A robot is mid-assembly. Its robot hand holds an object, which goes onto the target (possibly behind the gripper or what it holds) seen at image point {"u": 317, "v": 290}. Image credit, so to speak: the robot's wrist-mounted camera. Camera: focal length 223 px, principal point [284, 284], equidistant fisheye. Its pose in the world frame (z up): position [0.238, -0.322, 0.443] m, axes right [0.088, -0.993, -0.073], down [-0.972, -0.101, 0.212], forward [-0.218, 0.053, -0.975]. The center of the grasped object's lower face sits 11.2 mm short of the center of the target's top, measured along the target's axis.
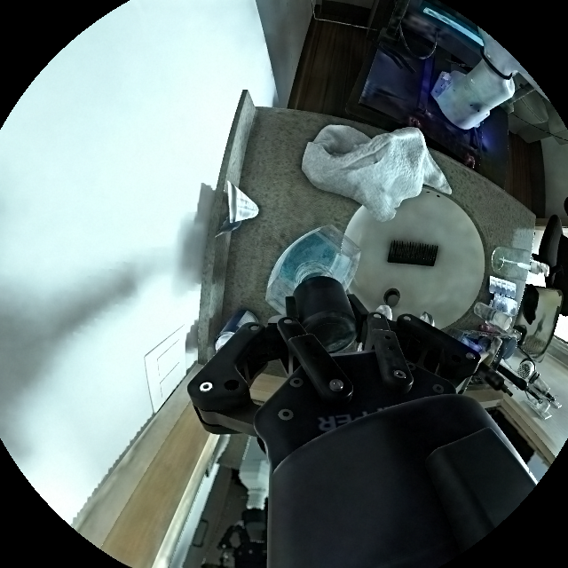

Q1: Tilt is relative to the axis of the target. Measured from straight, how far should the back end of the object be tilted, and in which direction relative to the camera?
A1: 21°, toward the camera

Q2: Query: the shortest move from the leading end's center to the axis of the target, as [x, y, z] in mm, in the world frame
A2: [3.1, 0.7, 0.0]

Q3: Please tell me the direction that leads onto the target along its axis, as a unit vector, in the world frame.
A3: [0.00, 0.00, -1.00]

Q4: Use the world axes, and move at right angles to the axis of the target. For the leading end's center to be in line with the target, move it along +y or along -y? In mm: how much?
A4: +y, 0.7 mm

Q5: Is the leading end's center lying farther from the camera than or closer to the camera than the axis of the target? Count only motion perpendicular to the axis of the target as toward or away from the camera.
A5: farther

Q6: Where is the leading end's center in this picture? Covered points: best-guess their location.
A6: [318, 298]

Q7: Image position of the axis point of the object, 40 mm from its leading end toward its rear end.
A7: [328, 334]

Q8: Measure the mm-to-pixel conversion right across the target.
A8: 1.2

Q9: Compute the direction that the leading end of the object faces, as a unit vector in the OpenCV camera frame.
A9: [-0.03, -0.54, 0.84]

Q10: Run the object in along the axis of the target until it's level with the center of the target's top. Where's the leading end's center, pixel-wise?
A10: [317, 294]

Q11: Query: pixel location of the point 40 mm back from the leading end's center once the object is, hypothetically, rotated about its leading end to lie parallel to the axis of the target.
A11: [323, 315]
